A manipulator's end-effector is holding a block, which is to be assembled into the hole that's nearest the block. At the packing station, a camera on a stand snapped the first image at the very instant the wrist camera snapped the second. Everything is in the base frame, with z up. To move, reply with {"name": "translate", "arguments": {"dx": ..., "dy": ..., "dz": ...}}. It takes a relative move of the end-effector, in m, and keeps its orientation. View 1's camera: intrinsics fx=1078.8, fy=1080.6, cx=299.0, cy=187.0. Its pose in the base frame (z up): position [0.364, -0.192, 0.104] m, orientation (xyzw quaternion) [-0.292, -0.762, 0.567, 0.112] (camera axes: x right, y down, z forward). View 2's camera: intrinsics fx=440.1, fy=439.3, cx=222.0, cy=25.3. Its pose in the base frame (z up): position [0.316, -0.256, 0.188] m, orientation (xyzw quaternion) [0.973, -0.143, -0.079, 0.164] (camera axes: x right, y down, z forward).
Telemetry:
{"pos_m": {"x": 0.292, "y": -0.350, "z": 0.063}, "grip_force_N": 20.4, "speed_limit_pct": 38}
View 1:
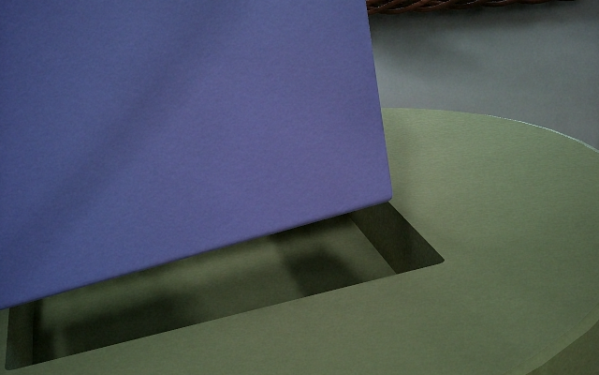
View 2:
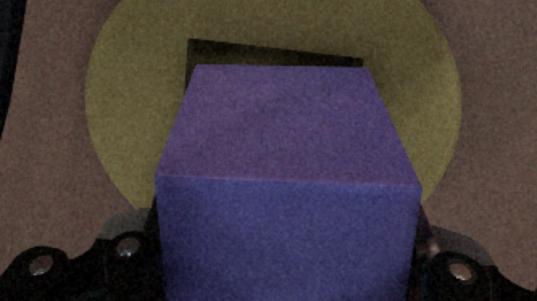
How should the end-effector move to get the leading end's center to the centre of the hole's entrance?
{"name": "translate", "arguments": {"dx": -0.005, "dy": 0.002, "dz": -0.009}}
